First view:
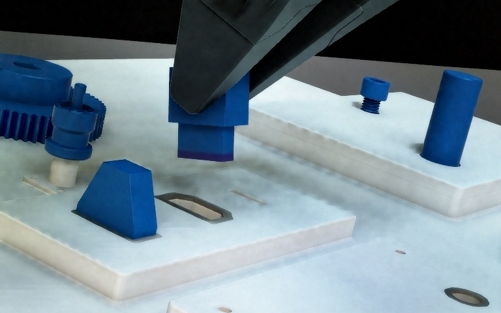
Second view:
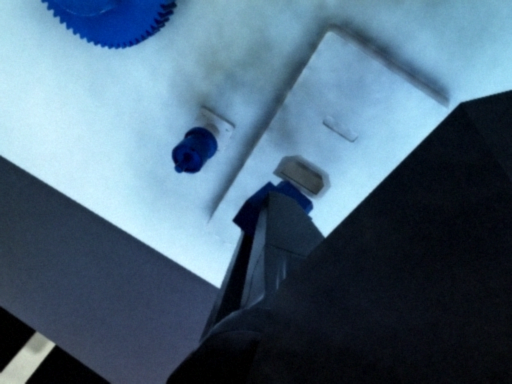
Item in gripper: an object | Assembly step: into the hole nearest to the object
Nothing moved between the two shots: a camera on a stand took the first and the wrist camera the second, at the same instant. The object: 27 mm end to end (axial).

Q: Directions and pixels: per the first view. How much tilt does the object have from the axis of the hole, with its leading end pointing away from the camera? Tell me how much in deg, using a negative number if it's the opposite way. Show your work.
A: If it were straight, the object would be seen about 75° from end-on
It's seen about 84° from end-on
Its back end leans 84 - 75 = 9° away from the camera, so its leading end points toward the camera
So: -9
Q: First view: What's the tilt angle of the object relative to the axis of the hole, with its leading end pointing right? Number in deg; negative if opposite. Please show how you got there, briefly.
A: Leading end at [207, 158]
10 mm back along its center line: [208, 125]
If it were straight, that would be at [214, 126]
The difference has a component of 6.7 px left
At about 3.39 px/mm, that's 6.7 / 3.39 = 2.0 mm
Its back end leans asin(2.0 / 10) = 12° that way, so its leading end points right
So: 12
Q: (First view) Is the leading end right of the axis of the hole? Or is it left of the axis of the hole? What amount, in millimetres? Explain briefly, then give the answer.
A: Leading end at [207, 158], hole at [197, 206]
Gap along the axis ≈ 15.3 mm
Pushed straight in, it lands at [196, 206]
Its miss has a component of 1.0 px left
Scale that way ≈ 3.33 px/mm
Offset = 1.0 / 3.33 = 0.3 mm
So: Left, 0.3 mm
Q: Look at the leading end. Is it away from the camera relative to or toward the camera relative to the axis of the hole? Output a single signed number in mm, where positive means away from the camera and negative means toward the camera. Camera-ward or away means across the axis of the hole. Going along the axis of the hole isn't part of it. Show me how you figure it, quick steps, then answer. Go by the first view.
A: The first view: leading end at [207, 158], hole at [197, 206]
The second view: leading end at [295, 197], hole at [304, 176]
Let g be the gap along the axis, d the offset away from the first view's camera, and s the offset to the right in the first view
s ≈ -0.3 mm
In the first view it looks 14.6 mm out along the axis: 0.95 g + 0.3 d = 14.6
In the second view it looks 9.0 mm out along the axis: 0.58 g - 0.76 d - 0.29 s = 9.0
Solving: g = 15.4 mm, d = 0.0 mm
So: 0.0
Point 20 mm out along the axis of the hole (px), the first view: [211, 143]
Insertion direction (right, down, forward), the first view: [-0.22, 0.94, 0.25]
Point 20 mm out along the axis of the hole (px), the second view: [292, 204]
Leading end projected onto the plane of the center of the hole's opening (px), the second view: [303, 176]
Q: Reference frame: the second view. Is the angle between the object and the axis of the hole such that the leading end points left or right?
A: Right
